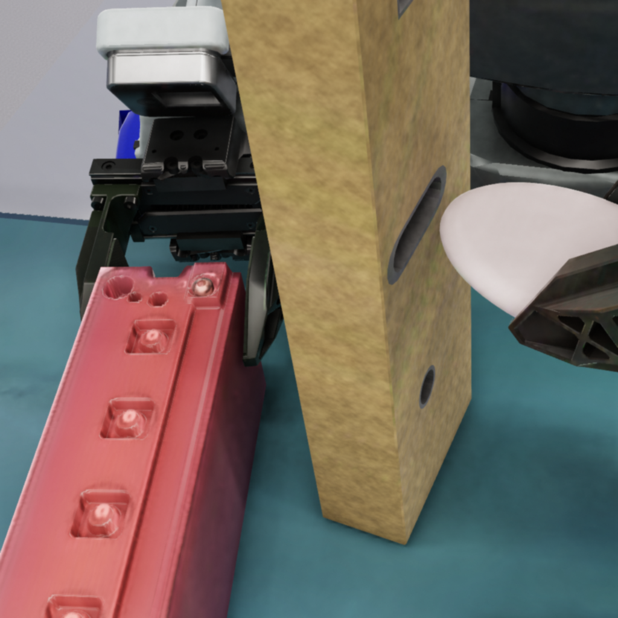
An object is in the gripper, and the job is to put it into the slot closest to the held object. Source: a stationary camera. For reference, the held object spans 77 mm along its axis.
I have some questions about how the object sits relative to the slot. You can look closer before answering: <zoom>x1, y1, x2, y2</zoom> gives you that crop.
<zoom>328, 30, 618, 320</zoom>
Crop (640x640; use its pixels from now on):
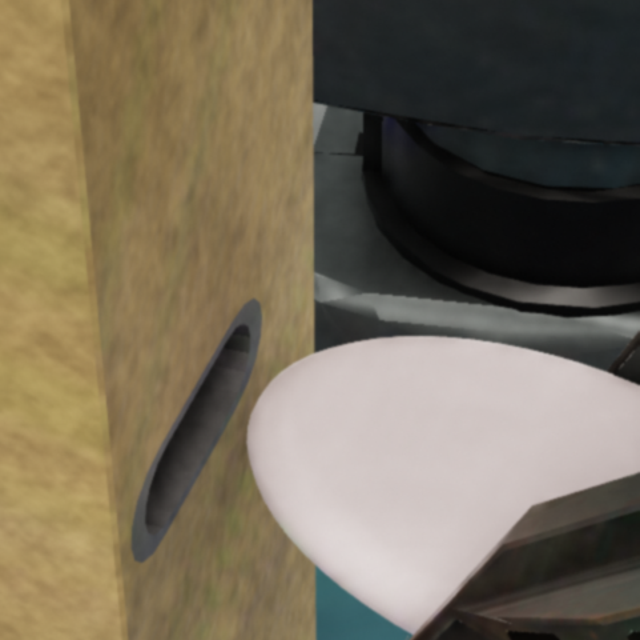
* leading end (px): (266, 389)
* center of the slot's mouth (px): (199, 426)
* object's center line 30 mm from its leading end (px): (479, 484)
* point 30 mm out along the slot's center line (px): (430, 474)
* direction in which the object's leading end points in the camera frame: [-0.81, -0.42, 0.41]
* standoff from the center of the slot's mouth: 0.68 cm
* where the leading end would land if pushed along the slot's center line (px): (215, 379)
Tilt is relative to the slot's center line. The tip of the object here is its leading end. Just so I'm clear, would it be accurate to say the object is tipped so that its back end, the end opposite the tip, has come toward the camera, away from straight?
Yes
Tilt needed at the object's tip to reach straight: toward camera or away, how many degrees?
Toward, 4.0°
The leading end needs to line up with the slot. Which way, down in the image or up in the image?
down
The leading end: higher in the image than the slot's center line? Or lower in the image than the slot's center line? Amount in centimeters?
higher, 0.63 cm
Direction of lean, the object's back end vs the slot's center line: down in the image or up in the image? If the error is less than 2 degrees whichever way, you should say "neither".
down
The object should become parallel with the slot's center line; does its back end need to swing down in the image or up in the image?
up
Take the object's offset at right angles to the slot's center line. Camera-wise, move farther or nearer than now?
Nearer
